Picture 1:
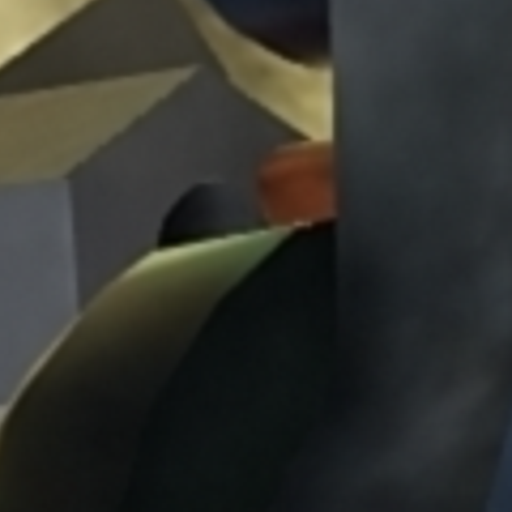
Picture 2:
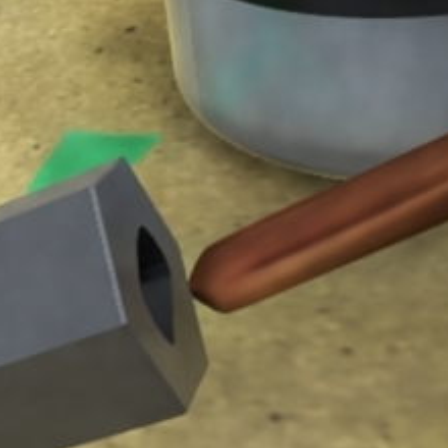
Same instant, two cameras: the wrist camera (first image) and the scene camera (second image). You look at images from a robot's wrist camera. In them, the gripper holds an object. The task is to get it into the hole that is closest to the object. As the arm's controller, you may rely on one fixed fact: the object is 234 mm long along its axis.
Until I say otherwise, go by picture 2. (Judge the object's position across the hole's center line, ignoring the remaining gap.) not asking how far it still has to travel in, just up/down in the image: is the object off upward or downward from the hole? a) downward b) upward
a
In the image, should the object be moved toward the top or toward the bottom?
Top
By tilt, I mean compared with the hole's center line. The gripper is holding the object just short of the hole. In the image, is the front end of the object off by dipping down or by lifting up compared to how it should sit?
down
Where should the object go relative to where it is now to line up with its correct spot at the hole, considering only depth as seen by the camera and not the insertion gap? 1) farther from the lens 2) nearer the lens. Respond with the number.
2
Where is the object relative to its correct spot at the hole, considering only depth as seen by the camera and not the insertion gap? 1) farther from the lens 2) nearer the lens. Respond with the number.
1
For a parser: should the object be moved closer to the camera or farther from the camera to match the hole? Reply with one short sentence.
It should be moved closer to the camera.
